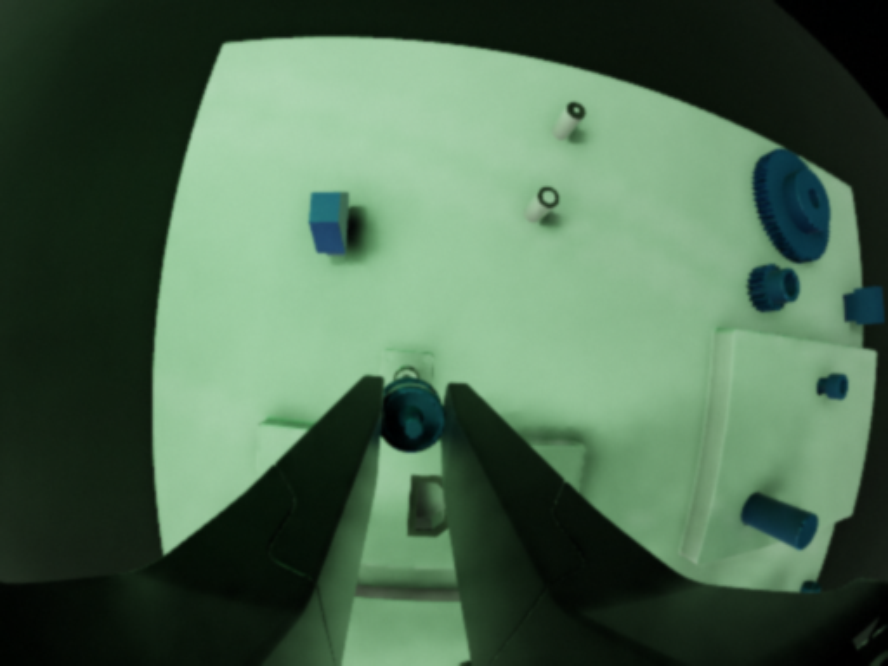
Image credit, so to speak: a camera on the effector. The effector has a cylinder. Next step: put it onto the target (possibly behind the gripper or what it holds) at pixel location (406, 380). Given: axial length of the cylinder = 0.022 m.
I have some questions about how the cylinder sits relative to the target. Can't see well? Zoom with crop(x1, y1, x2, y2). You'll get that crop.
crop(310, 320, 490, 500)
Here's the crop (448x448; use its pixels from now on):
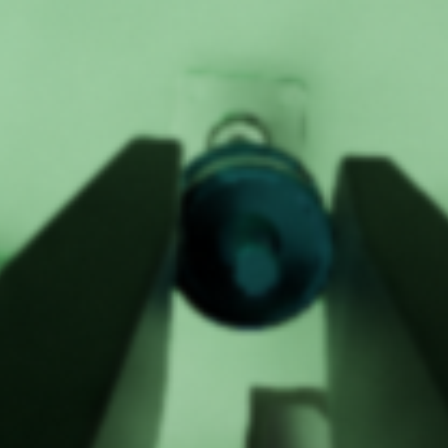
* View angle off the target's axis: 5°
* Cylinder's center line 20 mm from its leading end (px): [253, 263]
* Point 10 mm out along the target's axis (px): [239, 158]
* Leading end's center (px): [244, 217]
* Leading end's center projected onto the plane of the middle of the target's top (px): [242, 175]
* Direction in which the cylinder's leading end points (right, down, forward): [-0.12, 0.01, 0.99]
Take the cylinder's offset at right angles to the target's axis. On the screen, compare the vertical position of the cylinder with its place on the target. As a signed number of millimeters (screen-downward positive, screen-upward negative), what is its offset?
+3.2 mm
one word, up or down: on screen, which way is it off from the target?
down
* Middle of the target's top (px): [238, 150]
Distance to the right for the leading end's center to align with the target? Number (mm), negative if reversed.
-0.5
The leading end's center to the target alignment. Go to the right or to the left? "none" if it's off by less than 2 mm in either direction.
none
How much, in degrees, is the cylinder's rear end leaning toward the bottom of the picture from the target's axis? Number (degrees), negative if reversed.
+1
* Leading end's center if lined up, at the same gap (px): [239, 183]
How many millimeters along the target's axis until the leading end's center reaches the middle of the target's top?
Hard to tell from nearly end-on: roughly 25 to 39 mm. A look from the side would help.
